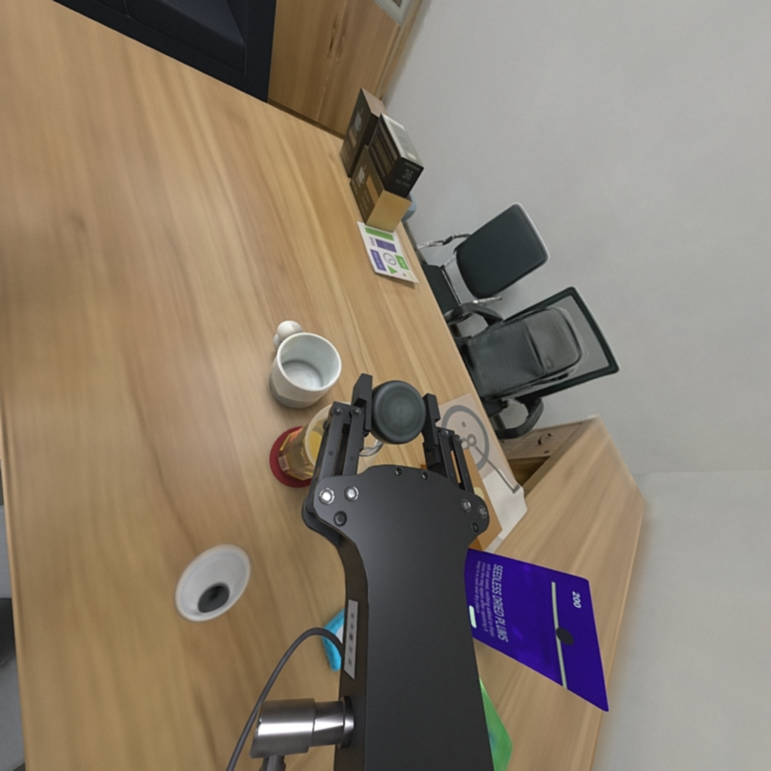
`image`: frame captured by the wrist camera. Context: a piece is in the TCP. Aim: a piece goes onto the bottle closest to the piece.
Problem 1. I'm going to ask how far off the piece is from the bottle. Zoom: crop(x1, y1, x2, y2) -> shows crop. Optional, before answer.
crop(310, 370, 430, 490)
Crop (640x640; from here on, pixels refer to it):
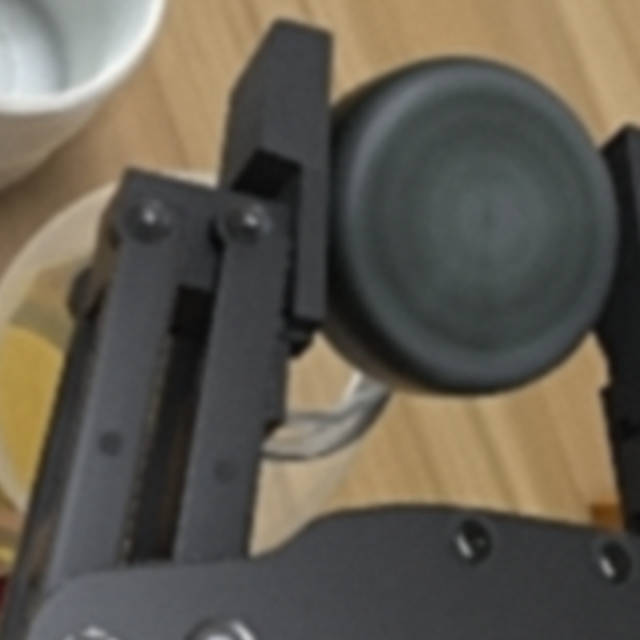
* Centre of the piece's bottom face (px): (436, 228)
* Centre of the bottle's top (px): (314, 303)
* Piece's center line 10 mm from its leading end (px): (476, 221)
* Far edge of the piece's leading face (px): (563, 177)
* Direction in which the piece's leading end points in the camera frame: [-0.44, 0.19, 0.88]
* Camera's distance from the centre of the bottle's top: 19.0 cm
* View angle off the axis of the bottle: 30°
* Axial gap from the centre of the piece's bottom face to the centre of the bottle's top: 37.2 mm
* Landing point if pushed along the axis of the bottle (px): (303, 287)
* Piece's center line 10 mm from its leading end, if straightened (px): (481, 208)

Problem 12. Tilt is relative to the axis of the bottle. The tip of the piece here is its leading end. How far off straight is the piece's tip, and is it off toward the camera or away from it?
8°, away from the camera

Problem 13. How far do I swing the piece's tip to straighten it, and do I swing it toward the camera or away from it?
8°, toward the camera

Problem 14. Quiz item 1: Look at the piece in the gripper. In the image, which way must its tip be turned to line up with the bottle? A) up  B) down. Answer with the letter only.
B

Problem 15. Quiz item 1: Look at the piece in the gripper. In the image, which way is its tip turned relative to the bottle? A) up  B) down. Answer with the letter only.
A
